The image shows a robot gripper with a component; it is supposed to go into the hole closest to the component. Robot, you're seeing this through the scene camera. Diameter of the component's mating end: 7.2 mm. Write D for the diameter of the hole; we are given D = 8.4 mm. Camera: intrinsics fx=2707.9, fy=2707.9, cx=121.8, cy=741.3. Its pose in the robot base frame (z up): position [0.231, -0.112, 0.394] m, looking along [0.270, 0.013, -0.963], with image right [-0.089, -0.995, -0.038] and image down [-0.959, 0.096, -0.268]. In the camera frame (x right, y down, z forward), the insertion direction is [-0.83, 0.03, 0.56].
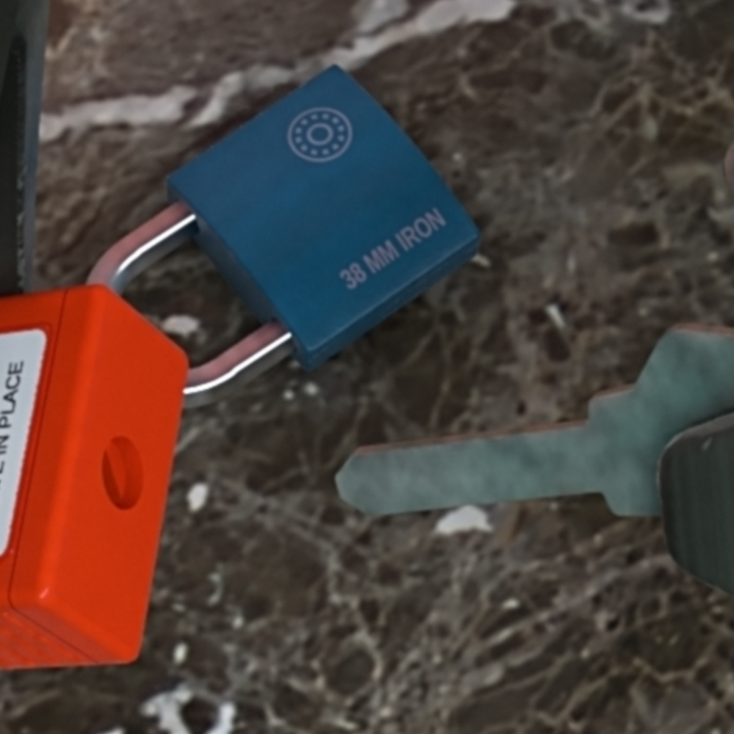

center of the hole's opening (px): (122, 473)
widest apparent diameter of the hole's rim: 75 px
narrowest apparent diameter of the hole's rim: 41 px
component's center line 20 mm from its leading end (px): (515, 464)
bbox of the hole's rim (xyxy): [101, 435, 143, 510]
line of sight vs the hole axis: 56.6°
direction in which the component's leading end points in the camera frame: [-0.86, 0.06, 0.51]
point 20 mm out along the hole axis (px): (275, 458)
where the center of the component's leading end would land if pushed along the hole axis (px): (117, 504)
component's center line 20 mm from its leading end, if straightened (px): (511, 468)
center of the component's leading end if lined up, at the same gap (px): (345, 451)
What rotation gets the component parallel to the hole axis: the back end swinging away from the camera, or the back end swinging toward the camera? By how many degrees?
3.1° toward
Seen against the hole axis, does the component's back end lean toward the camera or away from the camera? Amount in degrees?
3.1° away
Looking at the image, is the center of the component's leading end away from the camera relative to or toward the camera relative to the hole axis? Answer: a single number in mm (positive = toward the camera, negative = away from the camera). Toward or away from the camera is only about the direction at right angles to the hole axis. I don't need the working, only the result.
1.7
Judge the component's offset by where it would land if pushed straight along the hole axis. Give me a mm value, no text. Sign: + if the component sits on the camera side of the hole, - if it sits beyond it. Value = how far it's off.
1.7
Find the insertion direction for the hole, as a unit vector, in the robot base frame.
[0.20, 0.84, -0.51]
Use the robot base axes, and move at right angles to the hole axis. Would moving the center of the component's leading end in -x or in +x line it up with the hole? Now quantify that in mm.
3.7 mm +x
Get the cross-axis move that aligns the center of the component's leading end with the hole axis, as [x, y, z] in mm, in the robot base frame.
[3.7, -0.9, -0.1]
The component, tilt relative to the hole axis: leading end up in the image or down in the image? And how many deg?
1.3° down
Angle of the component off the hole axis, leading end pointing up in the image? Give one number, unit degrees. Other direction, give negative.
-1.3
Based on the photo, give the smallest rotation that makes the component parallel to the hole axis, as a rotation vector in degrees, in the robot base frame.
[-3, -1, -2]
